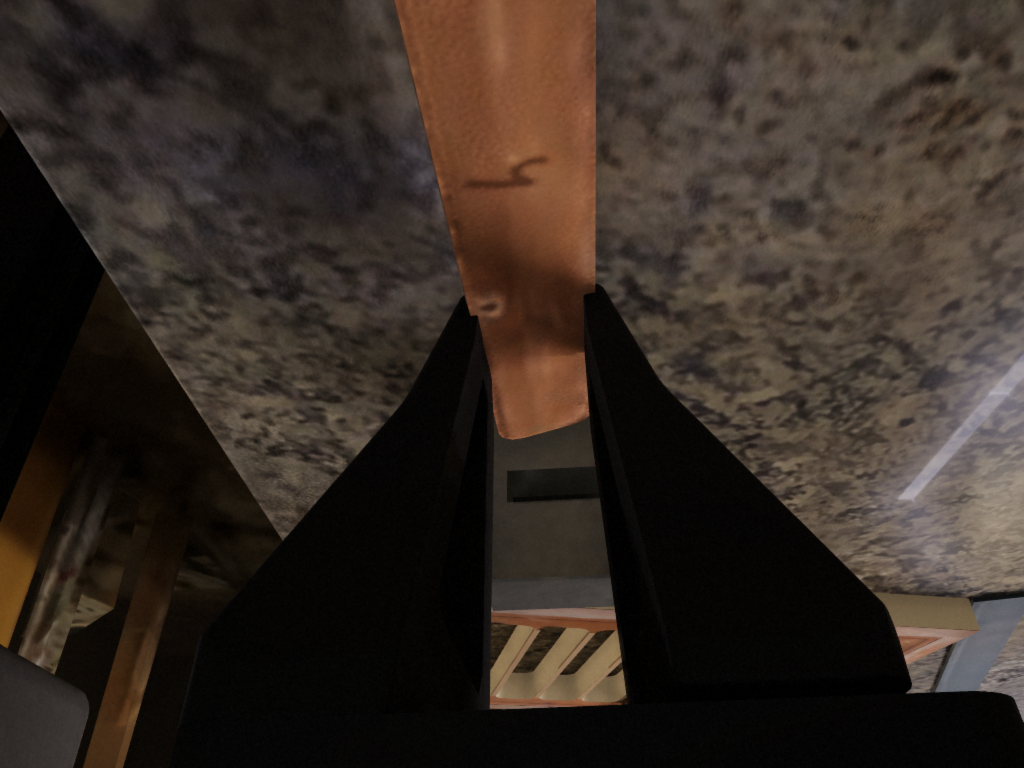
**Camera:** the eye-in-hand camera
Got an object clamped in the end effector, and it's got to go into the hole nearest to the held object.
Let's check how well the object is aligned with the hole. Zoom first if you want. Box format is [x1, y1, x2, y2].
[250, 100, 720, 570]
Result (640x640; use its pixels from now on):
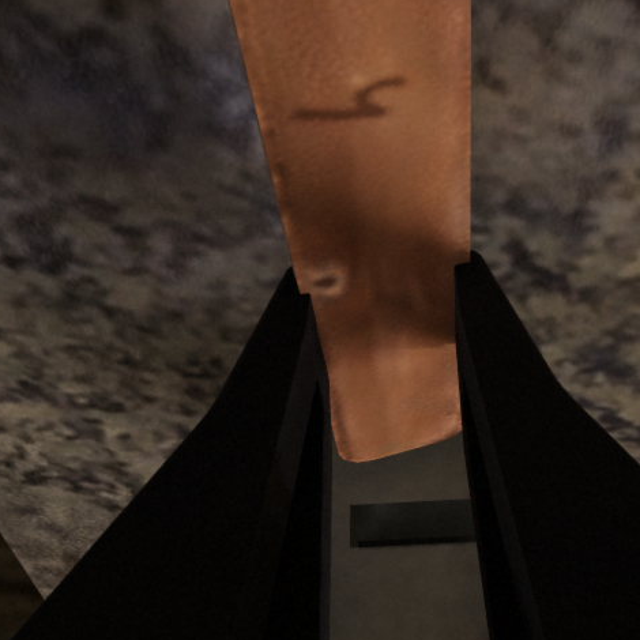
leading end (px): (400, 434)
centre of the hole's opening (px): (414, 523)
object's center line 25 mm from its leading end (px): (390, 349)
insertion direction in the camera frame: [0.10, 0.57, 0.81]
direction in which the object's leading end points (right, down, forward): [0.09, 0.50, 0.86]
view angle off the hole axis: 28 degrees
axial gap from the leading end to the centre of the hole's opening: 30.7 mm
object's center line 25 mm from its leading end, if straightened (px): (388, 336)
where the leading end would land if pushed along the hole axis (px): (412, 525)
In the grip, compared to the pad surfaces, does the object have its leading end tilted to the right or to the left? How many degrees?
0 degrees
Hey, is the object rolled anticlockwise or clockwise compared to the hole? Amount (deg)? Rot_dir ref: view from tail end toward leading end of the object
14 degrees anticlockwise
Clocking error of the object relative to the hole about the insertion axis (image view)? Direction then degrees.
CCW 14 deg
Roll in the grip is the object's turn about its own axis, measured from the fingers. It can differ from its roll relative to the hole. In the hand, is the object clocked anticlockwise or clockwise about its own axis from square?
anticlockwise
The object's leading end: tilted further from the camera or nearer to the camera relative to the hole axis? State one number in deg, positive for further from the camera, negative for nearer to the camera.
+5
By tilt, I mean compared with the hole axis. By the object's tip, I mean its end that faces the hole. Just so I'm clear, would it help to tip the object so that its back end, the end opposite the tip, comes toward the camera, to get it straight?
No
